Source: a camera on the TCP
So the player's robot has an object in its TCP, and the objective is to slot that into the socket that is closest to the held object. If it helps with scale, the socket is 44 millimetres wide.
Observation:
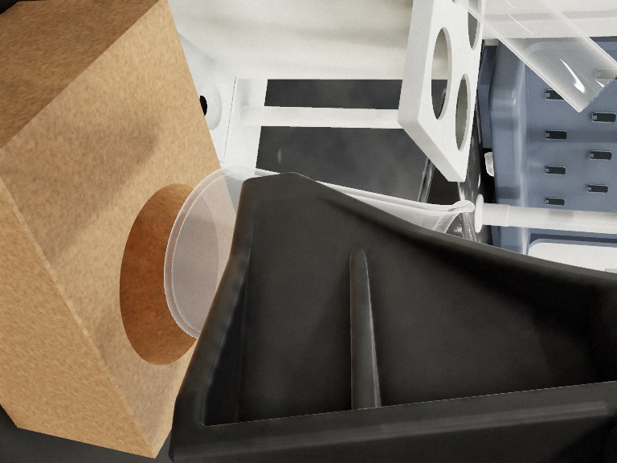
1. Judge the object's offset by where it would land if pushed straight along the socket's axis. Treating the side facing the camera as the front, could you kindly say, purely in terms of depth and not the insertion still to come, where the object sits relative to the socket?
Behind it

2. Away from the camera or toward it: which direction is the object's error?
Away from the camera.

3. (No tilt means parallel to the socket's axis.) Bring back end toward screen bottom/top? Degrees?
Toward screen top, 8°

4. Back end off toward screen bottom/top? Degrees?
Toward screen bottom, 8°

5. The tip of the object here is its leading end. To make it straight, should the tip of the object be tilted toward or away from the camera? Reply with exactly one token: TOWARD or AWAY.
TOWARD

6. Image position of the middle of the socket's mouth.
[174, 274]

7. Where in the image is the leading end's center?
[213, 249]

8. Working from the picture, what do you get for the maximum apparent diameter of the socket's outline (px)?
183

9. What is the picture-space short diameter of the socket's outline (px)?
97

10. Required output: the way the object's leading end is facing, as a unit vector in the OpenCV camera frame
[-0.88, -0.21, 0.43]

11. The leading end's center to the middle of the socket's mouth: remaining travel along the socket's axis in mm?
7.1 mm

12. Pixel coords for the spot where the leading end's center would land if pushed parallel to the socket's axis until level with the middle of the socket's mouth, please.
[188, 247]
